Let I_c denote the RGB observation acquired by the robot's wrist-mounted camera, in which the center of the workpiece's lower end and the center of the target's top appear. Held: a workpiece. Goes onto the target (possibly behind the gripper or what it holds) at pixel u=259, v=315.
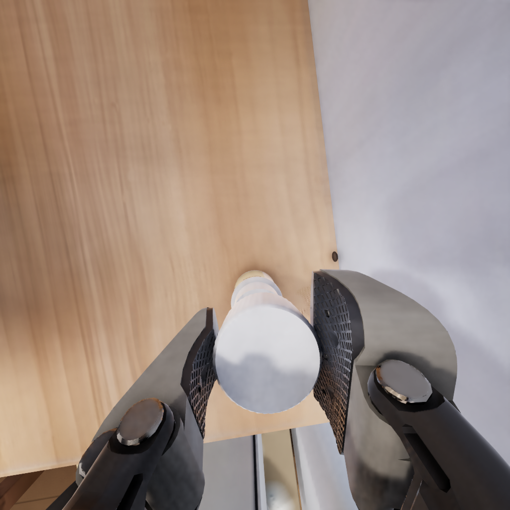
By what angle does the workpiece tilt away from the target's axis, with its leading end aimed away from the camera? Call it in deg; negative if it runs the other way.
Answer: 4

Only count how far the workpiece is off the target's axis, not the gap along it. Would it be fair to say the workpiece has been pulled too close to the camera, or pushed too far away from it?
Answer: pulled

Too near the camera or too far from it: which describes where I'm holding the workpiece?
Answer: Too near the camera.

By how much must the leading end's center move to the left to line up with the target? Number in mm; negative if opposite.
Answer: 0.6
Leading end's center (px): [263, 333]
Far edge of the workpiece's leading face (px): [271, 375]
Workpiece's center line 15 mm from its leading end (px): [266, 348]
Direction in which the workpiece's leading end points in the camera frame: [-0.01, 0.02, 1.00]
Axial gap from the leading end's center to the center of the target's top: 32.8 mm
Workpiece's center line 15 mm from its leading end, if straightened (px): [267, 351]
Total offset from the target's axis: 2.9 mm
